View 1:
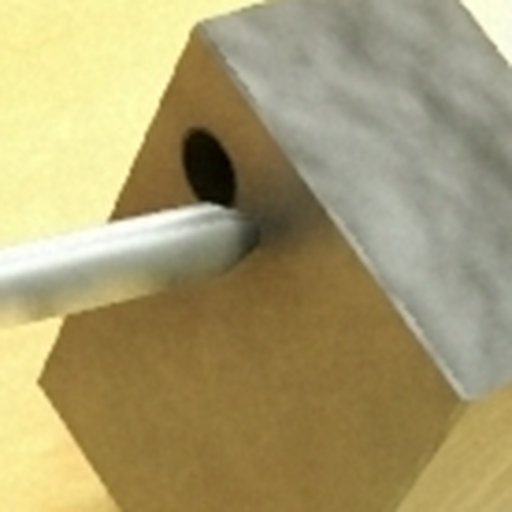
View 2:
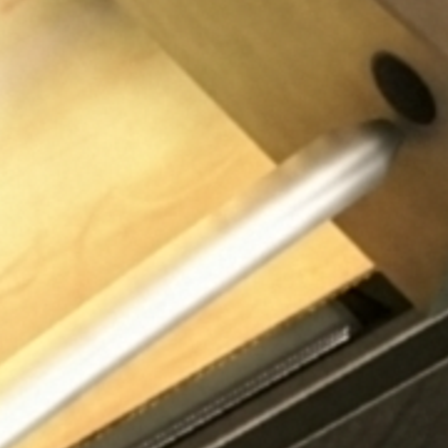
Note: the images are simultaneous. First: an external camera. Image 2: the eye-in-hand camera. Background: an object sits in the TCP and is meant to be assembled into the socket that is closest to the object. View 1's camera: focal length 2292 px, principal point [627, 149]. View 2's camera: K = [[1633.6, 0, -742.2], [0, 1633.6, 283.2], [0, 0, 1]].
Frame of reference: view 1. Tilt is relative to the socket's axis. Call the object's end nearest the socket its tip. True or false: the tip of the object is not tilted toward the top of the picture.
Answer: True

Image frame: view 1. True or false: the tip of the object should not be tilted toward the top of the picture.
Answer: False

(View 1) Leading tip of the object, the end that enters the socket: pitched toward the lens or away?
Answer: Away

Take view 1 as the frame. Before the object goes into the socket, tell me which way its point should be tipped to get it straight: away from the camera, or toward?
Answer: Toward

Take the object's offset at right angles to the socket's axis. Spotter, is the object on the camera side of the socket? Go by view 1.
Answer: Yes

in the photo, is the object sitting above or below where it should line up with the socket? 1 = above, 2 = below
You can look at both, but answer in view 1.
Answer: 2
